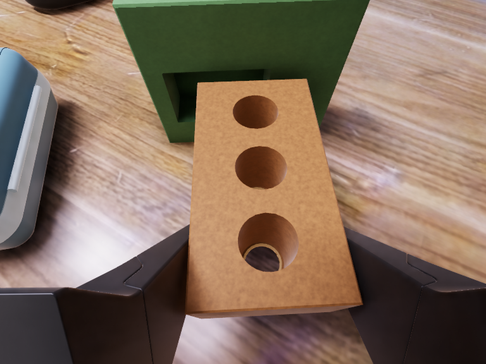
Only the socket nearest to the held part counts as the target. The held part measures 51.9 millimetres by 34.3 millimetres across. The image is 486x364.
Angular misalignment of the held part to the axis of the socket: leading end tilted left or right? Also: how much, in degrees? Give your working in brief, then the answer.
Leading end at (251, 106)
50 mm back along its center line: (258, 190)
If it were straight, that would be at (260, 192)
The difference has a component of 1.3 px left
At about 2.29 px/mm, that's 1.3 / 2.29 = 0.6 mm
Its back end leans asin(0.6 / 50) = 1° that way, so its leading end points right
So: right, 1°
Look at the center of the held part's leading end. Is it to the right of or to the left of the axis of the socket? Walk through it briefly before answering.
Leading end at (251, 106), socket at (219, 98)
Gap along the axis ≈ 10.6 mm
Pushed straight in, it lands at (250, 92)
Its miss has a component of 30.9 px right
Scale that way ≈ 1.81 px/mm
Offset = 30.9 / 1.81 = 17.1 mm
So: right
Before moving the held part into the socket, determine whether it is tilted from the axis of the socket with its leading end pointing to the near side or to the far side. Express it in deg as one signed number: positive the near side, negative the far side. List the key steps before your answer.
If it were straight, the held part would be seen about 47° from end-on
It's seen about 45° from end-on
Its back end leans 47 - 45 = 2° to the near side, so its leading end points to the far side
So: -2
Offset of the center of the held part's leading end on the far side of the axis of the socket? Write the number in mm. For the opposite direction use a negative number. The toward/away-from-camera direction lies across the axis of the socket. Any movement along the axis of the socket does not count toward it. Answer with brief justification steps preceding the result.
Leading end at (251, 106), socket at (219, 98)
Gap along the axis ≈ 10.6 mm
Pushed straight in, it lands at (250, 92)
Its miss has a component of 4.3 px to the near side
Scale that way ≈ 1.37 px/mm
Offset = 4.3 / 1.37 = 3.1 mm
So: -3.1
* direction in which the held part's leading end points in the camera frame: [-0.05, -0.87, 0.49]
